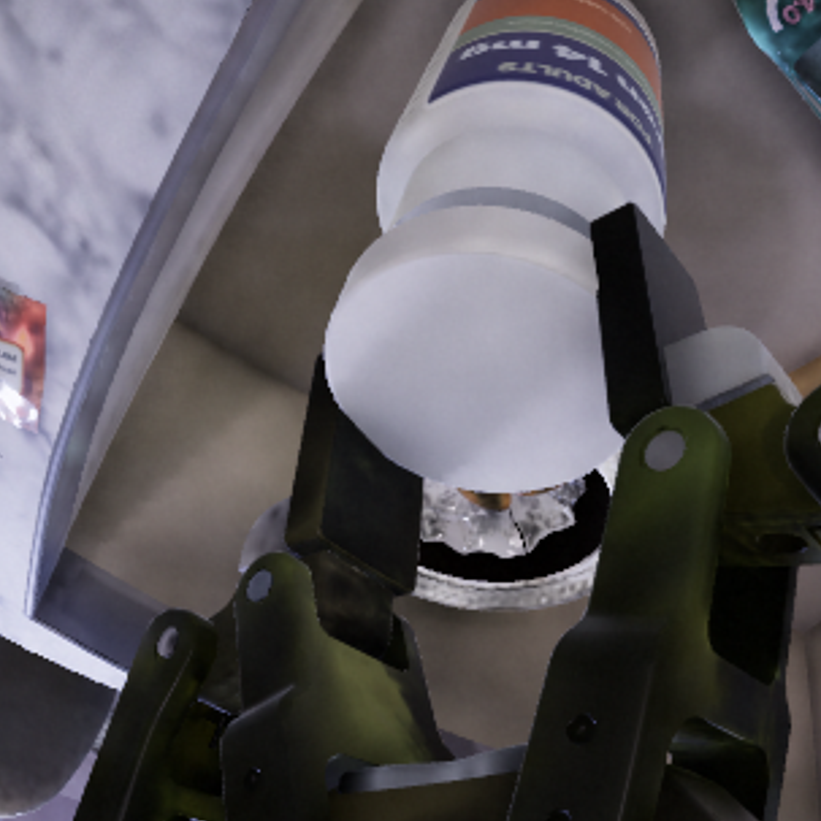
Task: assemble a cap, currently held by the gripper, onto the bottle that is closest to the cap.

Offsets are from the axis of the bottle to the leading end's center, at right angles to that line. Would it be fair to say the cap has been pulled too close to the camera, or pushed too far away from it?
pushed
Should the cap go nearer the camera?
Yes
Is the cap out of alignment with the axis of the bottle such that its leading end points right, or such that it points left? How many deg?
0 degrees
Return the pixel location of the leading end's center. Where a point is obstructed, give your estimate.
(491, 339)
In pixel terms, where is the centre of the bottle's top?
(499, 301)
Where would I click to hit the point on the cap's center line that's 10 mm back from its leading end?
(482, 382)
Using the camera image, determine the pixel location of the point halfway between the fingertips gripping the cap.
(500, 310)
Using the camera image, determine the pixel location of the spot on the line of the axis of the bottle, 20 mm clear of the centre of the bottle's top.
(481, 388)
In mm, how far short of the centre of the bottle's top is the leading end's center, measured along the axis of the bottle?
7.3 mm
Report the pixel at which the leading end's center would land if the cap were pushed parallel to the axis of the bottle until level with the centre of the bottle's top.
(498, 309)
